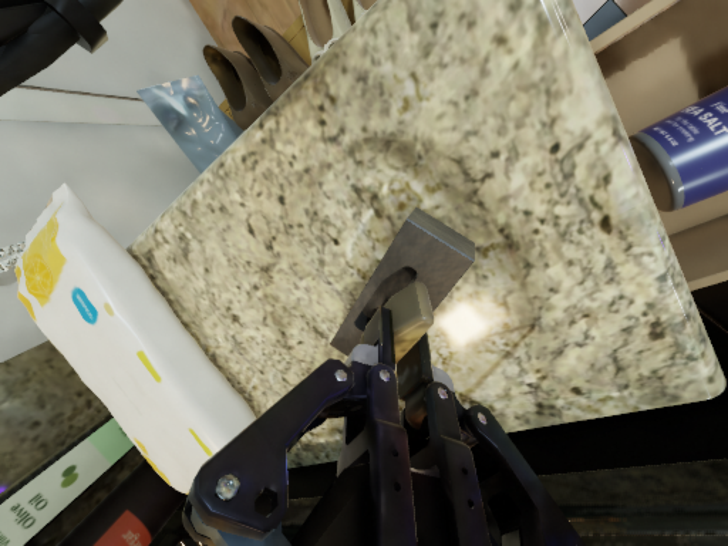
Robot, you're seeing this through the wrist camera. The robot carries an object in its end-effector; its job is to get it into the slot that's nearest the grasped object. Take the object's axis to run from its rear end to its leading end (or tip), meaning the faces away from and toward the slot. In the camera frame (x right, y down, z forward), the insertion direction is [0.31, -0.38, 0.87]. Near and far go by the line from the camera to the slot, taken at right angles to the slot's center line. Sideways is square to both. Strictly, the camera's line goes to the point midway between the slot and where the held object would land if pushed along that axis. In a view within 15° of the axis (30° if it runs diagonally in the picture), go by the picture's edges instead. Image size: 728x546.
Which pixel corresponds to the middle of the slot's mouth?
[383, 300]
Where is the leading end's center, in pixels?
[391, 312]
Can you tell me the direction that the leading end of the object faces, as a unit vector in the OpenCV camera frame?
[0.02, -0.61, 0.79]
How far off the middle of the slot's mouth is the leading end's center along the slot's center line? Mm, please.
11.1 mm
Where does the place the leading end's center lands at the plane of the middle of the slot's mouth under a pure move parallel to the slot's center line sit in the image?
[395, 302]
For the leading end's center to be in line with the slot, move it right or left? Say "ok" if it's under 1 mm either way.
Left
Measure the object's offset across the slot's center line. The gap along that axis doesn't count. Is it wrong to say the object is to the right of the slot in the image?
No
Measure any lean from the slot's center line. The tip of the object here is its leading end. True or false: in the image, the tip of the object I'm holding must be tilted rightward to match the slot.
True
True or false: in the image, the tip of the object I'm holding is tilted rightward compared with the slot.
False
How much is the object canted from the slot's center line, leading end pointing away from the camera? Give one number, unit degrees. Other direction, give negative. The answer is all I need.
-8
